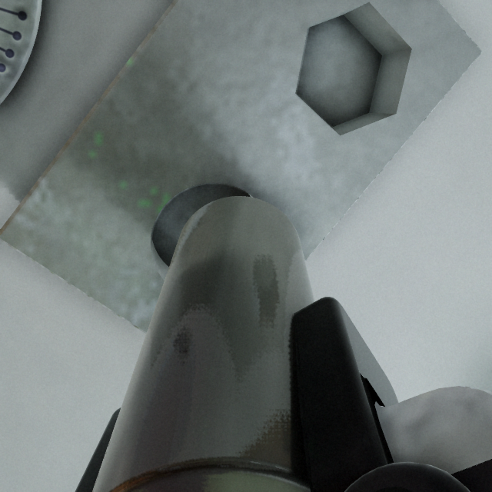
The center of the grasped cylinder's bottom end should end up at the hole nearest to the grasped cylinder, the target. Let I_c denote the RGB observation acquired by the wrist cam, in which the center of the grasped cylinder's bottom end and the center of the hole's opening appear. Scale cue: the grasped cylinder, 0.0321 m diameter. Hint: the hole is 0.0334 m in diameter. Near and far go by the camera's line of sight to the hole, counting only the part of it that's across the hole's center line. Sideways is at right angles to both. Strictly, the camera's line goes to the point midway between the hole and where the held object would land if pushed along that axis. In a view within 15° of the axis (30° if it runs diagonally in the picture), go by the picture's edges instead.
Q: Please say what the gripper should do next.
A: Tilt the grasped cylinder's rear end 13° to the right and 3° toward the viewer, pivoting on its leading end. Shift the grasped cylinder 5 mm to the left and 3 mm toward the viewer. Then guide it straight in.

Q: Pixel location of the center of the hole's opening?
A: [212, 243]

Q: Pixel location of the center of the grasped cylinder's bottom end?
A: [239, 254]

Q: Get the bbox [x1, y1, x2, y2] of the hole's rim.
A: [150, 183, 272, 300]

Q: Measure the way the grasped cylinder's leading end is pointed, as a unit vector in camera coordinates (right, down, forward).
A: [0.01, -0.40, 0.91]

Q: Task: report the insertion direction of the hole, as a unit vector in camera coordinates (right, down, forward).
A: [-0.18, -0.27, 0.95]

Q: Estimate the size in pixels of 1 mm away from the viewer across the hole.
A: 3.5

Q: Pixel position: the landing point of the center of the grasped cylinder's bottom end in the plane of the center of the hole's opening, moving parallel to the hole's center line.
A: [234, 246]

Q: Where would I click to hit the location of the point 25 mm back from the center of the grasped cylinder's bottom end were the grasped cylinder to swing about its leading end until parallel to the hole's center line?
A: [259, 288]
